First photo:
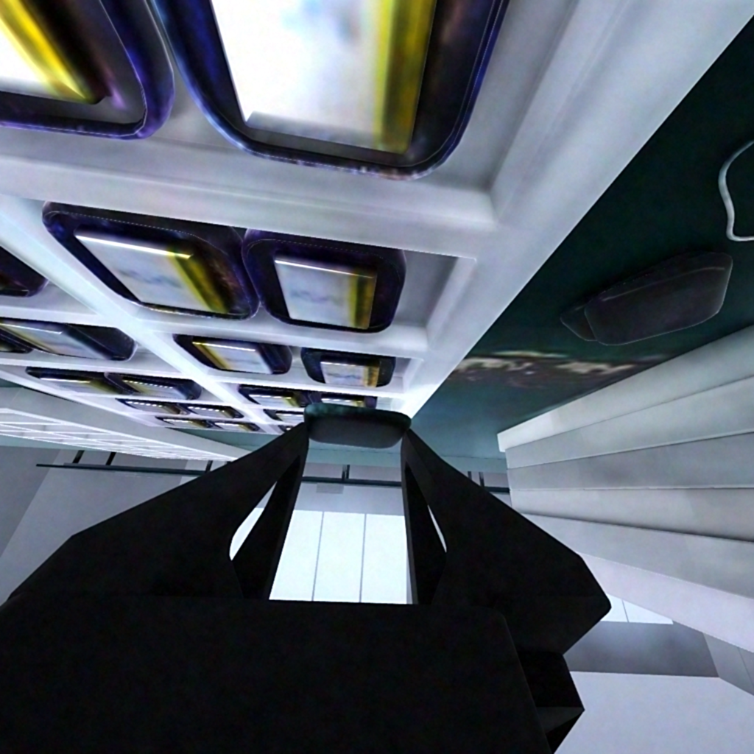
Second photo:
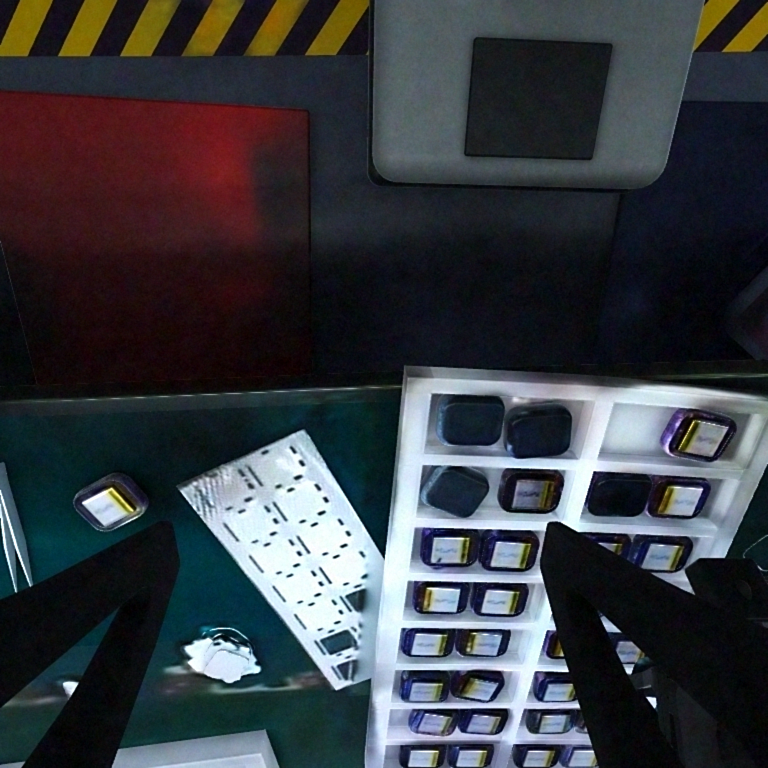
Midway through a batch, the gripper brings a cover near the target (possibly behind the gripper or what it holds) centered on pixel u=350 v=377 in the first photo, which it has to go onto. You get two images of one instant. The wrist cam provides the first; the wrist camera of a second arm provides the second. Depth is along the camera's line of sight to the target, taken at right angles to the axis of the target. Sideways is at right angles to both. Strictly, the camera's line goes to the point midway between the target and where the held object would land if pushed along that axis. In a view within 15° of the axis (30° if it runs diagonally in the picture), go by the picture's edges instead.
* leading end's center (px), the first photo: (355, 426)
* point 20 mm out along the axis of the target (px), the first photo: (346, 414)
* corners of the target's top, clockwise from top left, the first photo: (318, 363), (379, 367), (376, 388), (325, 384)
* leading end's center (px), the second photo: (656, 677)
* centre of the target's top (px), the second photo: (630, 653)
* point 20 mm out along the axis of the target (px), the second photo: (642, 674)
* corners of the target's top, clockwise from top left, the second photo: (618, 642), (649, 642), (642, 663), (611, 663)
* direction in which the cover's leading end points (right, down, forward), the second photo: [-0.06, -0.21, 0.98]
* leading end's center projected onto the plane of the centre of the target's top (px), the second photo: (638, 647)
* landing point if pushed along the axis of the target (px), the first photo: (360, 372)
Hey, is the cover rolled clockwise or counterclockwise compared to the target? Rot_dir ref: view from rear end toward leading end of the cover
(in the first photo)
clockwise
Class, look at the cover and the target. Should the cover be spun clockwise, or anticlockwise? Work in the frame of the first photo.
anticlockwise
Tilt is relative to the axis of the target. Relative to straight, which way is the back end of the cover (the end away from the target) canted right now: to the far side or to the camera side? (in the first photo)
Camera side
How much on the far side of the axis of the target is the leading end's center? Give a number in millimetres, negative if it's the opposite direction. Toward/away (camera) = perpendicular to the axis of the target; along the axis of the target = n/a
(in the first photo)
-7.2
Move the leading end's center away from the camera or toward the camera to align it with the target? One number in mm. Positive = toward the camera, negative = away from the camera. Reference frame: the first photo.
-7.2
